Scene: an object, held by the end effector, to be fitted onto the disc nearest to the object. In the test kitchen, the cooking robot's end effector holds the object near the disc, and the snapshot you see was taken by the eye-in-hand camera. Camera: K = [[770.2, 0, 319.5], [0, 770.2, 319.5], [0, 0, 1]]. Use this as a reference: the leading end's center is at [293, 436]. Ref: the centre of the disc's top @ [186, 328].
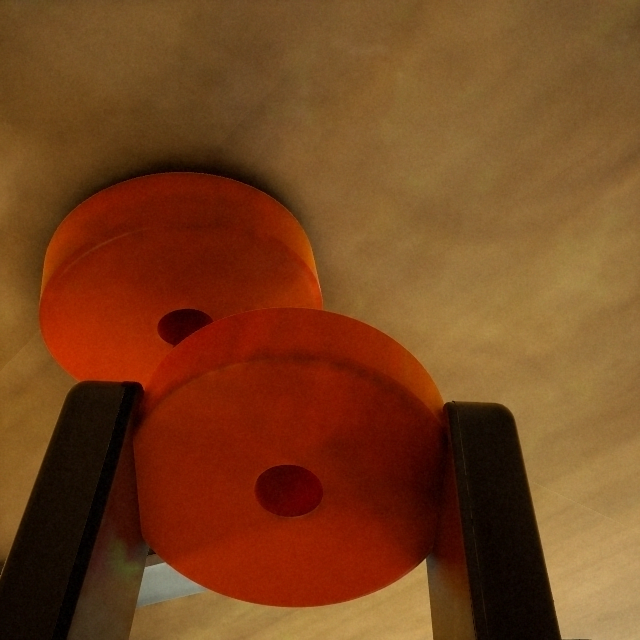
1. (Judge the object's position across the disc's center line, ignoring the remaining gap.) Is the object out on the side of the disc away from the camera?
Yes

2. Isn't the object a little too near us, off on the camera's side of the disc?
No

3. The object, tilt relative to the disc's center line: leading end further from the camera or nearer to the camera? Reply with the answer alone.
further

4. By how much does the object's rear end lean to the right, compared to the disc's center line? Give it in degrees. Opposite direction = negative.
-10

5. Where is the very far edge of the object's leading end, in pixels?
[292, 546]

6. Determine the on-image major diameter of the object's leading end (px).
308 px

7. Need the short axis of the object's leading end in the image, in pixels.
243 px

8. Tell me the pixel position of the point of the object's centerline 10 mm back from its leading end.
[288, 495]

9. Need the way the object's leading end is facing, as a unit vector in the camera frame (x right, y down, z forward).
[0.02, -0.50, 0.87]

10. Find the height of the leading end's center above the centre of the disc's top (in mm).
17.5 mm

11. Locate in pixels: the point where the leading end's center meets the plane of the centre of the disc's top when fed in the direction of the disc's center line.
[276, 325]
